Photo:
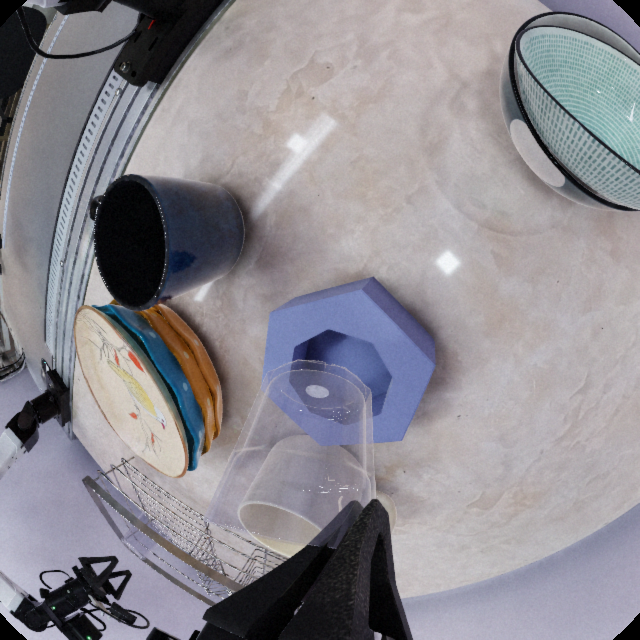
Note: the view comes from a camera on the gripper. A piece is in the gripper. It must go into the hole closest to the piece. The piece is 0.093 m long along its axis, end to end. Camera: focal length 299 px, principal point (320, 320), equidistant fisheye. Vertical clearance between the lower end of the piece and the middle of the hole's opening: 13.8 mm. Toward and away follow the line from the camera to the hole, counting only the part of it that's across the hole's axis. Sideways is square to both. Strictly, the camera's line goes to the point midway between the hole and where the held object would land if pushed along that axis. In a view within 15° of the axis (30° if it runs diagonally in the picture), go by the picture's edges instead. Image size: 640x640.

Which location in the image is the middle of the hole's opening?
(338, 381)
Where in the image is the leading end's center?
(317, 388)
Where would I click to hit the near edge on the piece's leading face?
(338, 364)
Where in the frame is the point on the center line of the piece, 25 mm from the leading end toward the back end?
(311, 424)
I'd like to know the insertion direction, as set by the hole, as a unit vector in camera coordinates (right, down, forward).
[0.33, -0.31, 0.89]
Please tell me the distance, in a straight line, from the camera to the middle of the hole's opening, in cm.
19.4 cm
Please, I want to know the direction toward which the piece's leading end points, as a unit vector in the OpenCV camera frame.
[0.15, -0.71, 0.69]
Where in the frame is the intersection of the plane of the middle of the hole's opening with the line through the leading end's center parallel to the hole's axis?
(325, 377)
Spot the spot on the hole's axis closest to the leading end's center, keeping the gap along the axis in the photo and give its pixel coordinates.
(331, 392)
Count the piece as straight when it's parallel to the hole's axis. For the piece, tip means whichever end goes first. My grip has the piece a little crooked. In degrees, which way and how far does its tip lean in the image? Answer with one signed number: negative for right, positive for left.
19°
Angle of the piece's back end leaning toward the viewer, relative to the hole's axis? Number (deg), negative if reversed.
-20
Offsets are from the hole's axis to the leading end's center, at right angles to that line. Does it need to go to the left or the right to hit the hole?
right
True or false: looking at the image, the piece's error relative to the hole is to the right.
False
